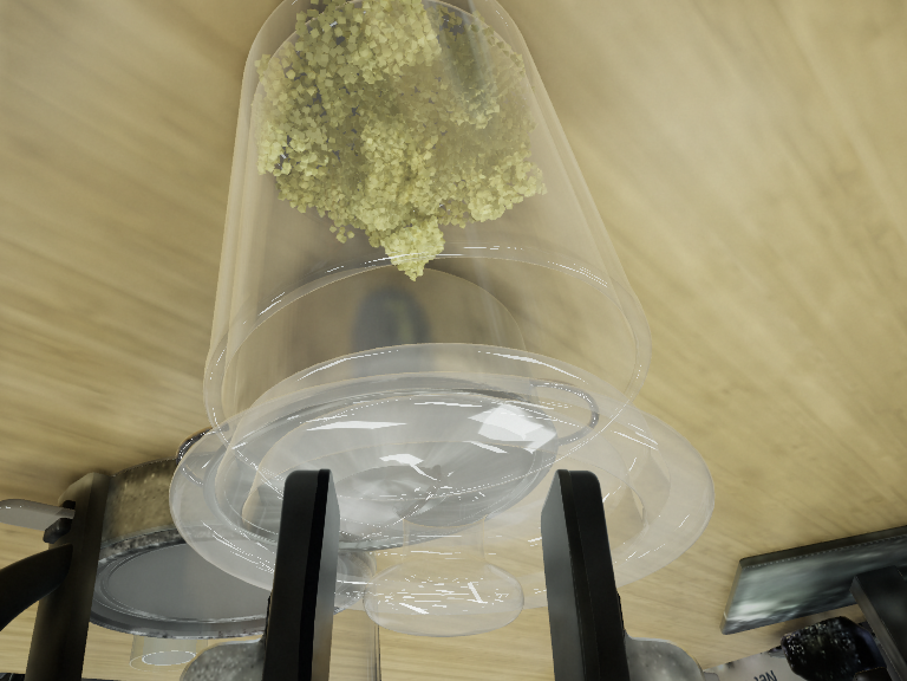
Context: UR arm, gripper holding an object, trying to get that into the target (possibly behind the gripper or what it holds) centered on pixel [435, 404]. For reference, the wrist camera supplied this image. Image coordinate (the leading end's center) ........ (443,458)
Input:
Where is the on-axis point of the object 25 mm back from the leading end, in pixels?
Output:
(443,595)
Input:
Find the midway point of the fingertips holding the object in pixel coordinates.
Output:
(443,484)
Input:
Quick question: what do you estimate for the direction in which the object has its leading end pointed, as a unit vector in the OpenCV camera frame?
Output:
[-0.01, -0.80, 0.60]
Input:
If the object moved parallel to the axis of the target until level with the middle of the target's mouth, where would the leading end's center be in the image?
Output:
(435,405)
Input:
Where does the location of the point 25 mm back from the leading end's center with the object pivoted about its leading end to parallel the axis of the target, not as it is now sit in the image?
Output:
(463,593)
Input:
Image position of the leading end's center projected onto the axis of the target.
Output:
(443,457)
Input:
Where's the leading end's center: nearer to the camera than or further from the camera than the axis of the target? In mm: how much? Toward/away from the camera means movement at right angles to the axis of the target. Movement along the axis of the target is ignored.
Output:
further, 0.4 mm
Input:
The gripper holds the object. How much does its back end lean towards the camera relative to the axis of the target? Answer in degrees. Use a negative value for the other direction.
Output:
0
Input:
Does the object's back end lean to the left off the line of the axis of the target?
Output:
yes
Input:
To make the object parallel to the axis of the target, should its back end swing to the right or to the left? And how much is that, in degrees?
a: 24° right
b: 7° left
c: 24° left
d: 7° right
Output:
d
